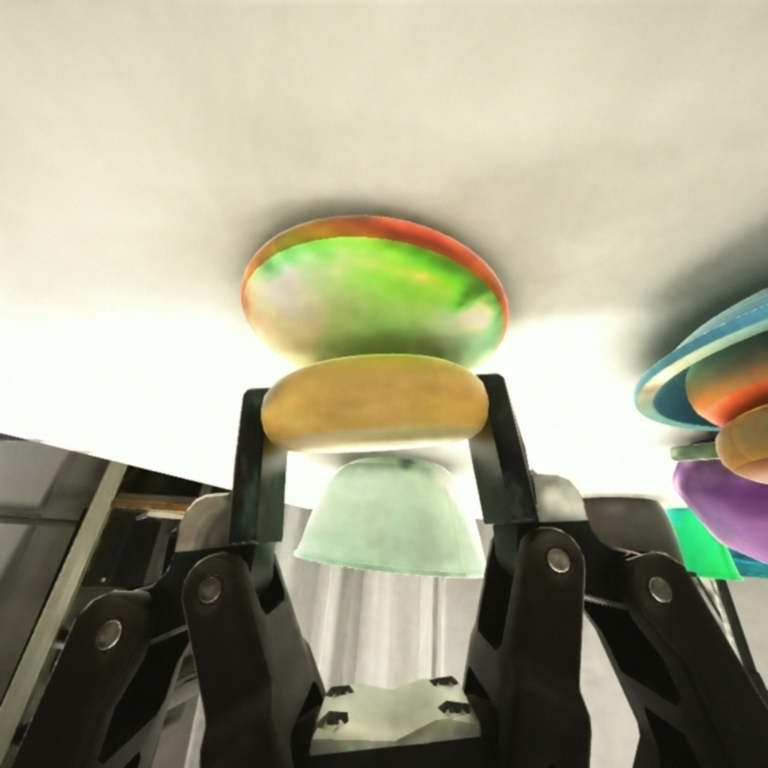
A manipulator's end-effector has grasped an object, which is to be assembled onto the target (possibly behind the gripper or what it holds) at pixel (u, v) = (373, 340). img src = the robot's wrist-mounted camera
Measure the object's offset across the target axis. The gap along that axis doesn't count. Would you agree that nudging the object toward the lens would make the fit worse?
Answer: No
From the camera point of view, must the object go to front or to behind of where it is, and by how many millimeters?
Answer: To front, 6.4 mm
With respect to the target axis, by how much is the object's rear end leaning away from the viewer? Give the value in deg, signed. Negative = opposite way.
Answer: 12
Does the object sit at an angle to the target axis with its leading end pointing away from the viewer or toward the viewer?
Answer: Toward
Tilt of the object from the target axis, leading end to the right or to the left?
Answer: Left
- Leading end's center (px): (375, 381)
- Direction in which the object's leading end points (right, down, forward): [-0.07, -0.97, 0.23]
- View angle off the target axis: 57°
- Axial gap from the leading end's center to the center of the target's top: 10.0 mm
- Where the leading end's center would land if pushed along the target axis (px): (377, 352)
